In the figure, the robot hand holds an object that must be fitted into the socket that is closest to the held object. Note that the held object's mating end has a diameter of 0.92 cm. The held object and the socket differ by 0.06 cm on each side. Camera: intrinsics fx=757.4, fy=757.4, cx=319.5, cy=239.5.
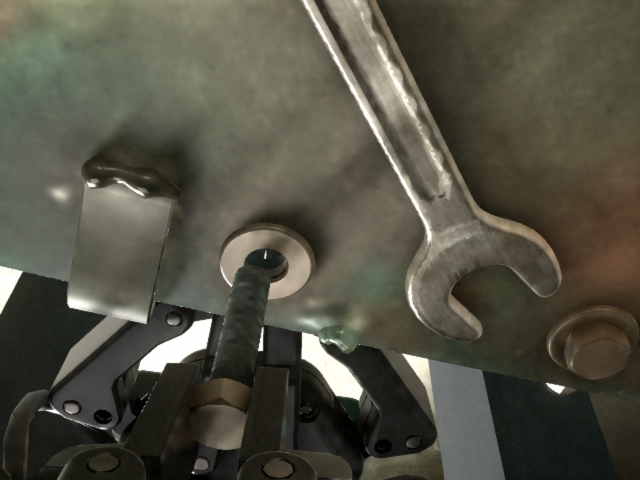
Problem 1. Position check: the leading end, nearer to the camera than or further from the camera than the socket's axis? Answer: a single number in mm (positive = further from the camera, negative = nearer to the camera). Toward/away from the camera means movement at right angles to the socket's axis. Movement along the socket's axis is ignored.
+2.7
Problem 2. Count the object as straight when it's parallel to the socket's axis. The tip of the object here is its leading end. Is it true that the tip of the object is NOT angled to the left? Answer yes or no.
yes
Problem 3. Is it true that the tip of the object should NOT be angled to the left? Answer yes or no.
no
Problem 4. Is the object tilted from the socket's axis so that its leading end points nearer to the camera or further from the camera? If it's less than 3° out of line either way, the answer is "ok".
ok
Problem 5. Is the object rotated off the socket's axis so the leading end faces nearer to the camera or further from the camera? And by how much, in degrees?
1° nearer
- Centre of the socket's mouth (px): (266, 266)
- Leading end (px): (253, 276)
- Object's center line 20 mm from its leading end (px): (241, 333)
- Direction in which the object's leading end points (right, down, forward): [0.07, -0.61, 0.79]
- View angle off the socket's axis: 39°
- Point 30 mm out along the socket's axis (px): (256, 352)
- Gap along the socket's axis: 1.5 mm
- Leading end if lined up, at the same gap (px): (265, 269)
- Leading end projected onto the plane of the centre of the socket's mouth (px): (253, 273)
